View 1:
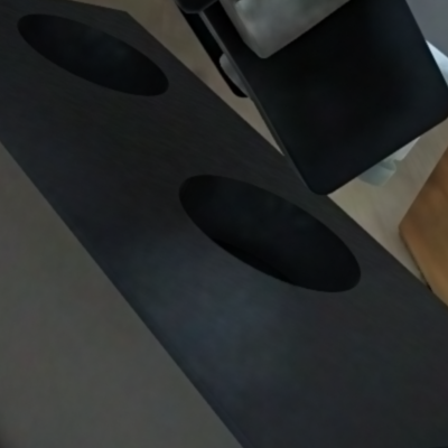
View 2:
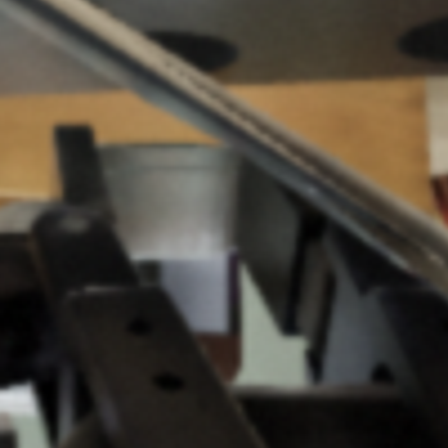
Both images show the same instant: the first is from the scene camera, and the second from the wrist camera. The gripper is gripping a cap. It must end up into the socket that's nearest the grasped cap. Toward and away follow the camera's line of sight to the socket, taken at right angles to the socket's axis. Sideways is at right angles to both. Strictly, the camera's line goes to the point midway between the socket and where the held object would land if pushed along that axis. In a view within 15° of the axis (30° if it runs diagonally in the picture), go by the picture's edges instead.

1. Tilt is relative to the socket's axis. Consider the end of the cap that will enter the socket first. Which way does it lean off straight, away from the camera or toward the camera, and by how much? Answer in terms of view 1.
Toward the camera, 9°
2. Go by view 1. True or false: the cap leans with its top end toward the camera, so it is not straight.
False
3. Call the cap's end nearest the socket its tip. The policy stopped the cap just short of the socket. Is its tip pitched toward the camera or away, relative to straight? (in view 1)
Its tip is pitched toward the camera.
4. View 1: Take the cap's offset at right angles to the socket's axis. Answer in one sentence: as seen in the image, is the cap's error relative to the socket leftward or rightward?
Its error is leftward.
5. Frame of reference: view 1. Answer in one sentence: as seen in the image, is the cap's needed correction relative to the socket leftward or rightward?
Its needed correction is rightward.
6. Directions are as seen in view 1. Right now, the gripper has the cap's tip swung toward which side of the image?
Left
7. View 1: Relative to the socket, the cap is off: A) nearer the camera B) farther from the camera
A
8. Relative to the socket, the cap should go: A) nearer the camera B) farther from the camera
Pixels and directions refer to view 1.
B
